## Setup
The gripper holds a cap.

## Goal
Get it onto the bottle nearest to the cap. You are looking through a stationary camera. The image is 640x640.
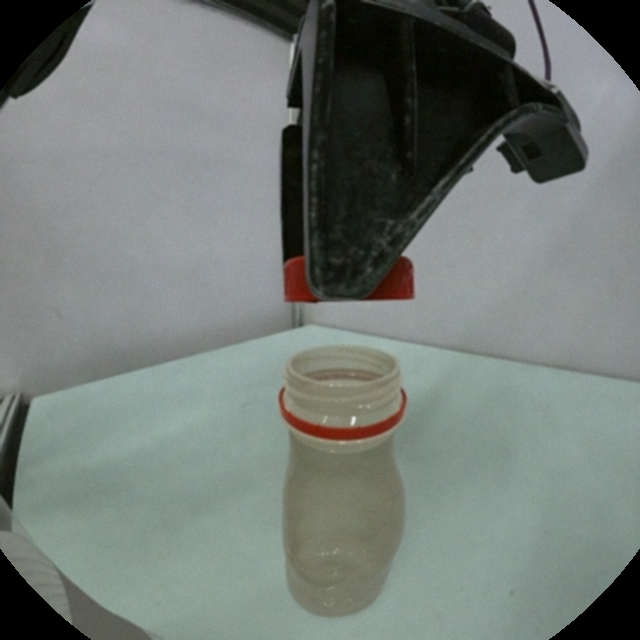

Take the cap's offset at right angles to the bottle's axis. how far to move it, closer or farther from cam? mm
closer, 6.3 mm
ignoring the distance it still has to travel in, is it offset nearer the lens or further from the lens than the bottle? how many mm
further from the lens, 6.3 mm
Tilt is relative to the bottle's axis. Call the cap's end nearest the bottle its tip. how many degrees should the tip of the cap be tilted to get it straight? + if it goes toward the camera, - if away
-7°
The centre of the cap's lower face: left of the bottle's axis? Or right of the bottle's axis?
Right
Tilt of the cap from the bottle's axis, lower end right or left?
Right
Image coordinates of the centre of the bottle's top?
x=343, y=360
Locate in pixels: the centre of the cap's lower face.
x=349, y=299
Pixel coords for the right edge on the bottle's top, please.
x=400, y=361
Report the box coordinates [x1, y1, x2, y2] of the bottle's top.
[286, 344, 400, 385]
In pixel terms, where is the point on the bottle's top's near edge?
x=342, y=386
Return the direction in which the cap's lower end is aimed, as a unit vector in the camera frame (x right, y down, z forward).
[0.03, 1.00, 0.09]
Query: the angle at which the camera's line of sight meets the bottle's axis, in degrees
69
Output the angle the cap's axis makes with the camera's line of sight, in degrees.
89
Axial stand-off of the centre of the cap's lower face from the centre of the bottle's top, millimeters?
17.5 mm
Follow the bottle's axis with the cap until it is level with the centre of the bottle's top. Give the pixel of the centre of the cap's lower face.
x=348, y=354
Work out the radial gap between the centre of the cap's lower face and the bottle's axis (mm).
6.5
